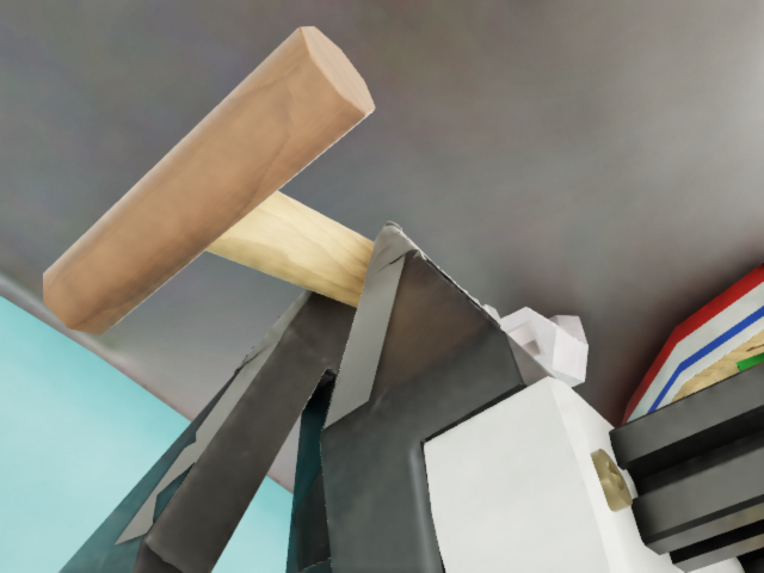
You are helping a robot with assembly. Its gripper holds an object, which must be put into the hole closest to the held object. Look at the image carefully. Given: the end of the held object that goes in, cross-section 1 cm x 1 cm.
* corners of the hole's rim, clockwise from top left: [500, 337], [529, 323], [541, 353], [512, 366]
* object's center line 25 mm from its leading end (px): [451, 314]
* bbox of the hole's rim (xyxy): [500, 323, 541, 366]

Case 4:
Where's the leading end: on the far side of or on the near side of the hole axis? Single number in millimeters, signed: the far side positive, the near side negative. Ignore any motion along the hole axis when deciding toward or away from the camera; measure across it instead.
-4

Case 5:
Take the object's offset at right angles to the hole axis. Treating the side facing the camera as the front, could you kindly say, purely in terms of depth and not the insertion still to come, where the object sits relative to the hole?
In front of it
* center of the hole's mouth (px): [520, 345]
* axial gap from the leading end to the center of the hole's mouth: 33 mm
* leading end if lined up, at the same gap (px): [482, 328]
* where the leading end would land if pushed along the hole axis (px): [531, 350]

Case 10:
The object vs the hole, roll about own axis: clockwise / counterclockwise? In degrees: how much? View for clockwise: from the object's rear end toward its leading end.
3° counterclockwise

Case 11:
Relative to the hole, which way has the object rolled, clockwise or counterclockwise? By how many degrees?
3° counterclockwise
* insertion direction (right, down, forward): [0.54, 0.23, 0.81]
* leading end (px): [493, 333]
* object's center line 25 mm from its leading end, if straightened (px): [456, 317]
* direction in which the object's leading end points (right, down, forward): [0.58, 0.26, 0.77]

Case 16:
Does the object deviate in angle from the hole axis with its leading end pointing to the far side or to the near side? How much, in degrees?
4° to the near side

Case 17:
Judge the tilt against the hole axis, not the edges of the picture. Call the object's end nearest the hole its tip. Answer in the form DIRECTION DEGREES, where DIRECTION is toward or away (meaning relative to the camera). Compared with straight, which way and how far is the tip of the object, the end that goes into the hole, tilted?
toward 4
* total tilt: 4°
